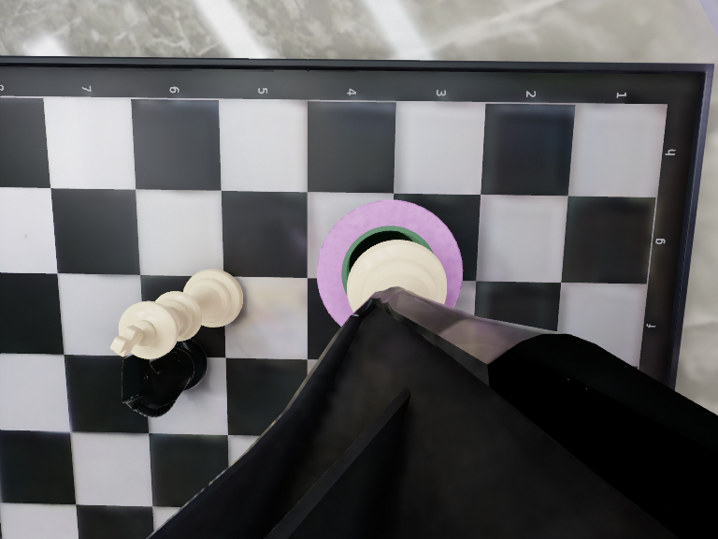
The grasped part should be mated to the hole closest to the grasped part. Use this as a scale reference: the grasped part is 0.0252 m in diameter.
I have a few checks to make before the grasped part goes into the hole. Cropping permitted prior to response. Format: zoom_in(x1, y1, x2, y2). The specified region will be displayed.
zoom_in(310, 200, 470, 360)
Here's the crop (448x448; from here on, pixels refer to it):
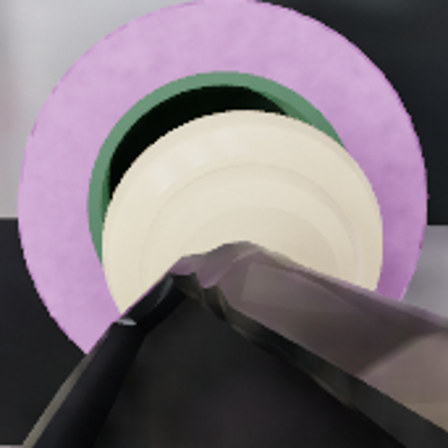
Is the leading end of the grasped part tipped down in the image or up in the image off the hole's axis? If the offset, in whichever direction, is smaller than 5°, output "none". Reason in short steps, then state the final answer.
Leading end at (239, 240)
10 mm back along its center line: (252, 280)
If it were straight, that would be at (249, 259)
The difference has a component of 21.4 px down in the image
At about 11.87 px/mm, that's 21.4 / 11.87 = 1.8 mm
Its back end leans asin(1.8 / 10) = 10° that way, so its leading end points up in the image
=> up
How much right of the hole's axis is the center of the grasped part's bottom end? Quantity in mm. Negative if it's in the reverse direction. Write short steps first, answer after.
Leading end at (239, 240), hole at (222, 207)
Gap along the axis ≈ 20.9 mm
Pushed straight in, it lands at (224, 209)
Its miss has a component of 2.2 px right
Scale that way ≈ 8.98 px/mm
Offset = 2.2 / 8.98 = 0.2 mm
=> 0.2
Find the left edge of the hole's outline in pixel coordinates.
(100, 206)
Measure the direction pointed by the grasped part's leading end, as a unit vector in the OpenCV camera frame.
[-0.01, -0.30, 0.96]
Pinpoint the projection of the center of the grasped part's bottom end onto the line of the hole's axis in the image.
(237, 236)
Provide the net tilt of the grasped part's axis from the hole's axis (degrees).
10°
